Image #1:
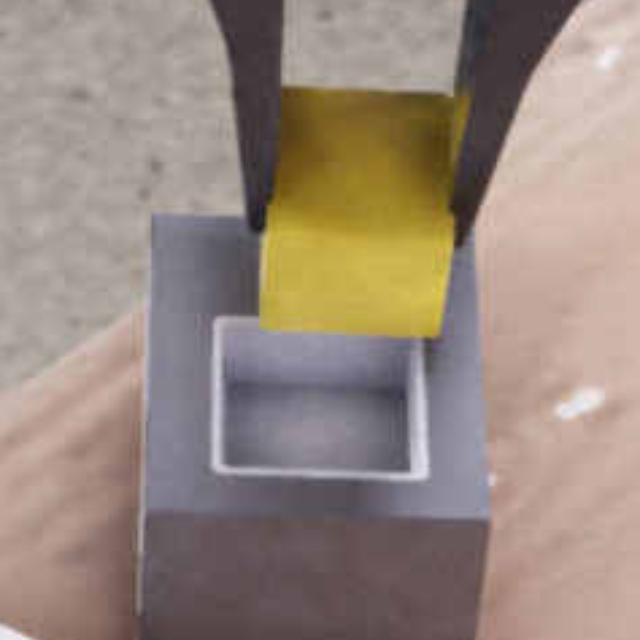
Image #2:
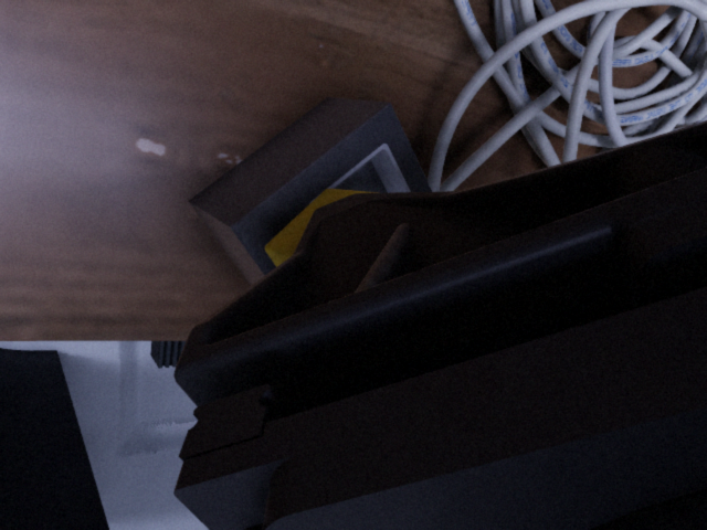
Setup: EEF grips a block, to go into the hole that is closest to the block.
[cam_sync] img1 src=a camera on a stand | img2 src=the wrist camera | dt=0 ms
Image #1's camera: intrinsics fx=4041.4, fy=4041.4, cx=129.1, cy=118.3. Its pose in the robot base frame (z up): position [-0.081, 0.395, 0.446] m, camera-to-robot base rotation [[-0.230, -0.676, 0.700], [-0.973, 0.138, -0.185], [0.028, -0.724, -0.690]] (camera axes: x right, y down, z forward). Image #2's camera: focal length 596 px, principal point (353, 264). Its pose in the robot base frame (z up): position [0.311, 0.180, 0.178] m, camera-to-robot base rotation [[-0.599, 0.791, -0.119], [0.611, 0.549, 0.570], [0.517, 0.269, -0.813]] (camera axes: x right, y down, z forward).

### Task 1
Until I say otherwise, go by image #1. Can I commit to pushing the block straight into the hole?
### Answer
No. Tilt the block's rear end 11° away from the camera, pivoting on its leading end. Move the block 3 mm left and 21 mm towards the camera. Then guide it straight in.

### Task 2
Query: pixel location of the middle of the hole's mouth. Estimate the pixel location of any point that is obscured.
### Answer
(318, 396)

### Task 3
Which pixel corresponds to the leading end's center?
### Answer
(349, 262)

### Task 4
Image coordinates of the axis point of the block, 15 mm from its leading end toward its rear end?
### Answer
(356, 201)

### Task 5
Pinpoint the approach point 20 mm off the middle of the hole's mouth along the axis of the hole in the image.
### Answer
(328, 295)

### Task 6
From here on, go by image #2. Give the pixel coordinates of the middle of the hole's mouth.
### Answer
(370, 213)

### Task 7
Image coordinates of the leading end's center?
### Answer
(317, 252)

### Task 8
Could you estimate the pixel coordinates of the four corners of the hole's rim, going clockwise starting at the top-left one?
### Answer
(313, 204), (384, 147), (421, 220), (356, 276)

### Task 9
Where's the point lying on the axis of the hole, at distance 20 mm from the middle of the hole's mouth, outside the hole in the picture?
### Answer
(411, 228)

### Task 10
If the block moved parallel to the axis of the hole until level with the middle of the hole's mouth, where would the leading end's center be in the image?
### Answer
(308, 247)

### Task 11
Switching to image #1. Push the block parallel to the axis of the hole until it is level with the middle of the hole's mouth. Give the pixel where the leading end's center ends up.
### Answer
(347, 288)

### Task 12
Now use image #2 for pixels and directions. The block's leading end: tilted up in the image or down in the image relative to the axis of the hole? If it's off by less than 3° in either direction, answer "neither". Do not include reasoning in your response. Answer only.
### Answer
Down

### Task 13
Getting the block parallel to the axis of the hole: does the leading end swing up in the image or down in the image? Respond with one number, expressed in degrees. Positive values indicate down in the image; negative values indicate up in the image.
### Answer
-9

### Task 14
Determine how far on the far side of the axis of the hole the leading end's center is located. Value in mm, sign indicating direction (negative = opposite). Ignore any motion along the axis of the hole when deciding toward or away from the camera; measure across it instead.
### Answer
-14

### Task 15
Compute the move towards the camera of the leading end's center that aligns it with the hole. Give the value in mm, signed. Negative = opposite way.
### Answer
-14
